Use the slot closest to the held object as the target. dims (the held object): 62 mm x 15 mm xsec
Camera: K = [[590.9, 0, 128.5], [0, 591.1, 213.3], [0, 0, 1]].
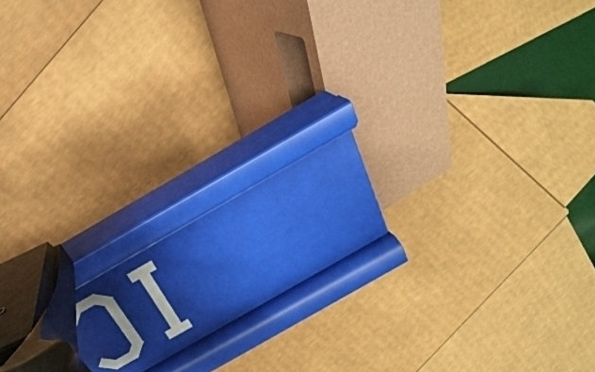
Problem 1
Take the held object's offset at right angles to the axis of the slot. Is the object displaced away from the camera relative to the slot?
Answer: No
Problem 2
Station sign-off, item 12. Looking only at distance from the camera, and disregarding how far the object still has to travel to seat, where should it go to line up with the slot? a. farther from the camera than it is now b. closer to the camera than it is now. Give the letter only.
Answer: a
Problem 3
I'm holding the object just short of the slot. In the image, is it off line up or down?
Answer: down
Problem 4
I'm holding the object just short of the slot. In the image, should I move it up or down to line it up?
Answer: up
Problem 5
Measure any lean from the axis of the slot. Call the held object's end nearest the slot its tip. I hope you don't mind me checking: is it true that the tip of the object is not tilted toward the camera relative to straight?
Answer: No
